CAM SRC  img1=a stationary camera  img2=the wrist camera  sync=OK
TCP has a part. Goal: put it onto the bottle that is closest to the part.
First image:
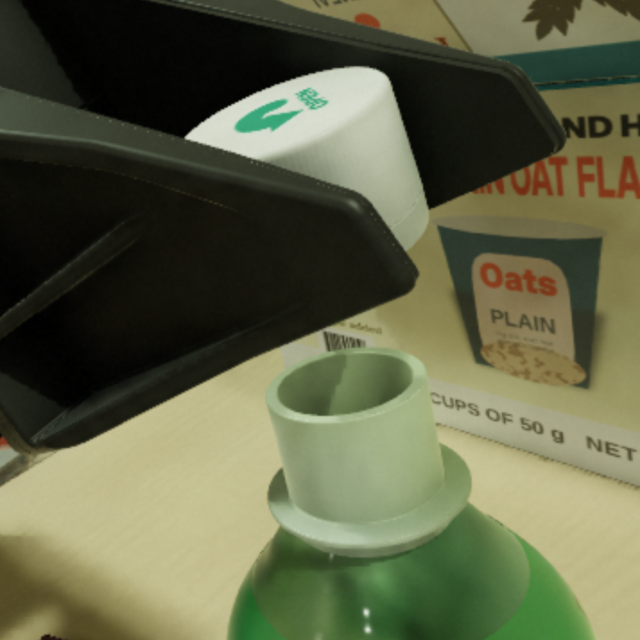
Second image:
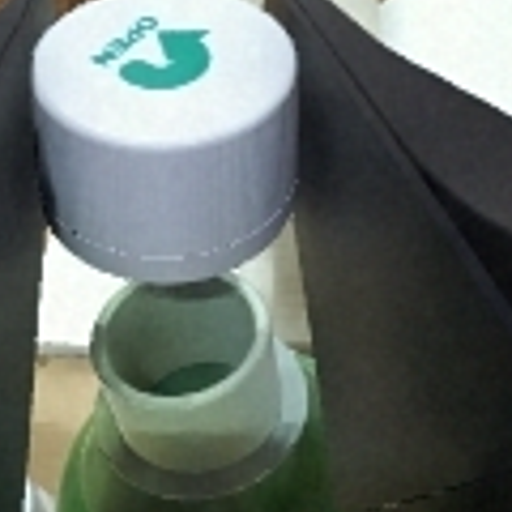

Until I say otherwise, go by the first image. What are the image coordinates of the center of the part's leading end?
(316, 243)
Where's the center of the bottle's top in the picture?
(343, 381)
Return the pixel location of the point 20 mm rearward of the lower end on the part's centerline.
(275, 117)
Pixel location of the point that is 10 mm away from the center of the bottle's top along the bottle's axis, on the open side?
(331, 326)
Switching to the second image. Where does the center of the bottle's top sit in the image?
(178, 331)
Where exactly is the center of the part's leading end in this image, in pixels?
(167, 188)
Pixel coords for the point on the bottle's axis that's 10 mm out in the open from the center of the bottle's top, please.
(165, 289)
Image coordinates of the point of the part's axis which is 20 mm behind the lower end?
(163, 59)
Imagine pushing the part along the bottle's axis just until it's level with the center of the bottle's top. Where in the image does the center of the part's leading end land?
(199, 309)
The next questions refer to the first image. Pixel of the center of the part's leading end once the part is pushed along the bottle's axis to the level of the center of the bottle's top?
(348, 394)
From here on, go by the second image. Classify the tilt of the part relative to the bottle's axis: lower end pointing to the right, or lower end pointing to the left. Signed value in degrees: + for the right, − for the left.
-9
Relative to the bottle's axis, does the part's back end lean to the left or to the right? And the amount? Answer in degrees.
right, 9°
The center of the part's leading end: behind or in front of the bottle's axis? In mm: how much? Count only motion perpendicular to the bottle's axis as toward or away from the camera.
behind, 3 mm
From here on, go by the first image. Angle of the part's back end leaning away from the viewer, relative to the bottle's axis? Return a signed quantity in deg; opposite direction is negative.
-7
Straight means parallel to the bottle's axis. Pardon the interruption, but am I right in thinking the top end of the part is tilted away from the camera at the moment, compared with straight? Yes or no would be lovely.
No
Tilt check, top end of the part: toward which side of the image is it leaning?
Left
